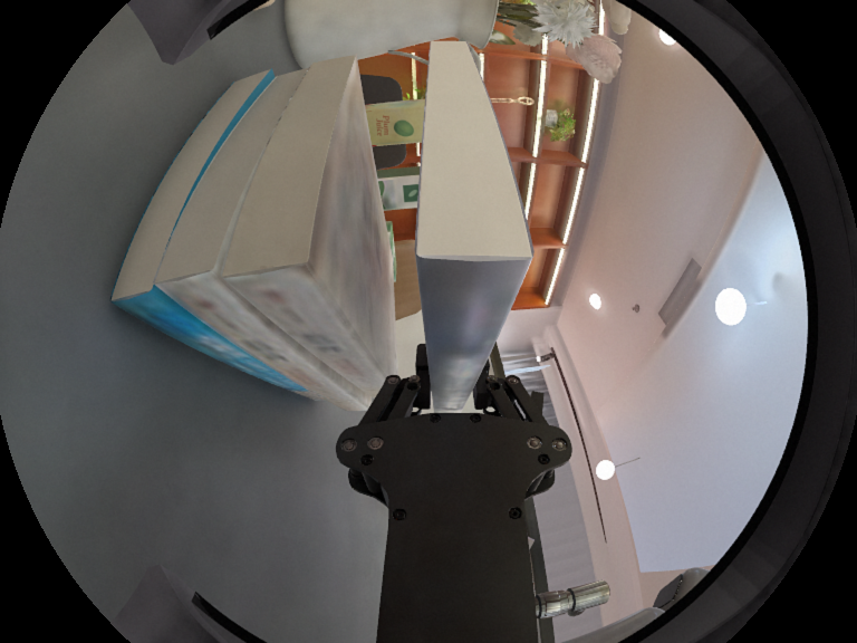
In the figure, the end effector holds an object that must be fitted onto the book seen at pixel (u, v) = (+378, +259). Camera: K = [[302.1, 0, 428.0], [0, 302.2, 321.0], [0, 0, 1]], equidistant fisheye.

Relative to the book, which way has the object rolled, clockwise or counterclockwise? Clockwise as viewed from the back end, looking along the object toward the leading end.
clockwise
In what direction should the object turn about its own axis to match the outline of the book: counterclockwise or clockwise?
counterclockwise
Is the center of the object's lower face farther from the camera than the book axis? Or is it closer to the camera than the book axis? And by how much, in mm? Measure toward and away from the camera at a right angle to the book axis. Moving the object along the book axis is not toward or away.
Hard to tell from this view: probably between 30.0 mm closer and 3.0 mm closer. A closer look or another angle would help.
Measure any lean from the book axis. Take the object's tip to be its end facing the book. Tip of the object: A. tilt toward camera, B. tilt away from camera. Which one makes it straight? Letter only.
A
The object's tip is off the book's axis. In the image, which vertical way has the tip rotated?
Up
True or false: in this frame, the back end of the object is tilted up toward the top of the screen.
False
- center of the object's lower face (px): (433, 258)
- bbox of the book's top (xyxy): [307, 53, 400, 396]
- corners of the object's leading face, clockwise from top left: (430, 40), (436, 258), (434, 418), (414, 257)
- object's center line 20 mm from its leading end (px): (464, 258)
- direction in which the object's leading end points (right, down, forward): [-1.00, 0.00, 0.04]
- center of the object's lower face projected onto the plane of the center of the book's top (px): (375, 263)
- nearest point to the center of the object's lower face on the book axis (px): (431, 255)
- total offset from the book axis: 15.7 mm
